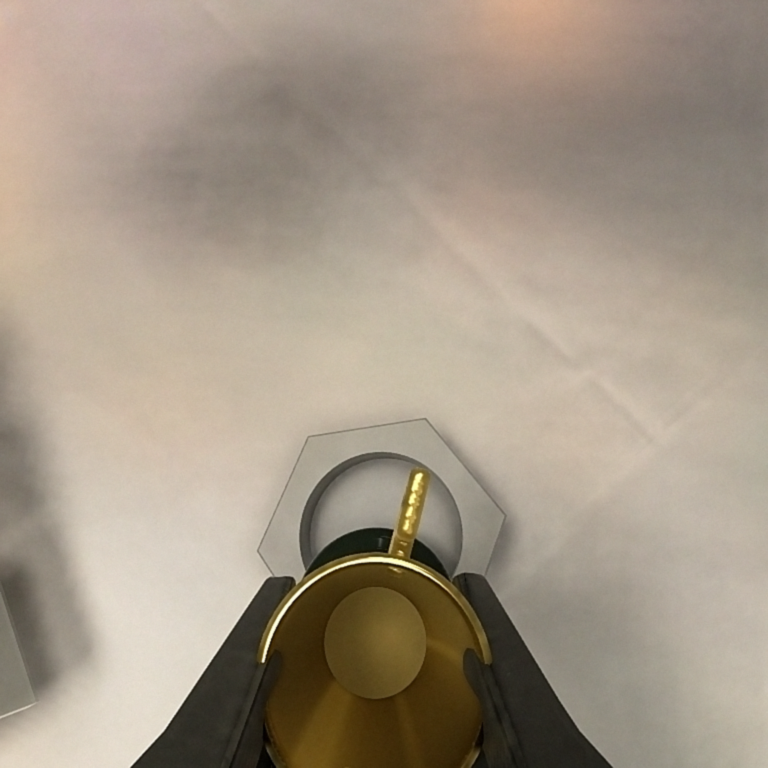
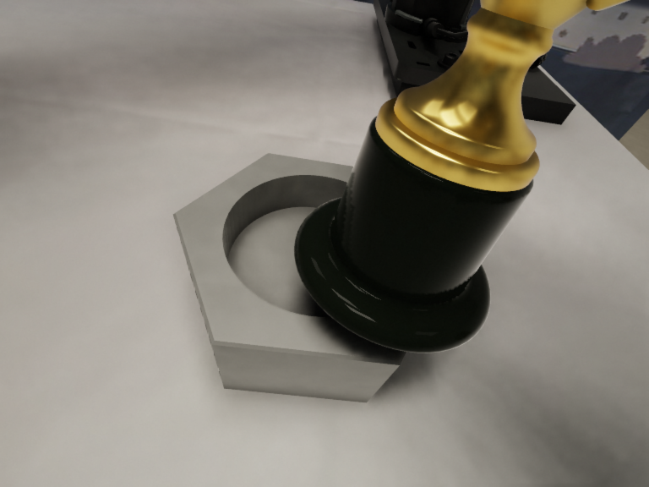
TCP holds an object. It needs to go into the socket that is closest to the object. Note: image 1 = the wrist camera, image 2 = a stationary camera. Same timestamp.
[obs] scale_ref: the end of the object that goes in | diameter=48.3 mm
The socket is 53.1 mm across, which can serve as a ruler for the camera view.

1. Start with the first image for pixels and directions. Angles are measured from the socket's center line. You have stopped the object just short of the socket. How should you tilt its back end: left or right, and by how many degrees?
Left, 7°
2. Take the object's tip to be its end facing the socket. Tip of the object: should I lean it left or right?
Right.
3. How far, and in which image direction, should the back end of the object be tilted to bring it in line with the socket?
7° to the left
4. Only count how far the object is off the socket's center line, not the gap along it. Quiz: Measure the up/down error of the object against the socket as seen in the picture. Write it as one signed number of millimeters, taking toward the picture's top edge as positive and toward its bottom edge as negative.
-22 mm
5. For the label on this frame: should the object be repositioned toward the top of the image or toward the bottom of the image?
Top
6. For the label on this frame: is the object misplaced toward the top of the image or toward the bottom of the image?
Bottom
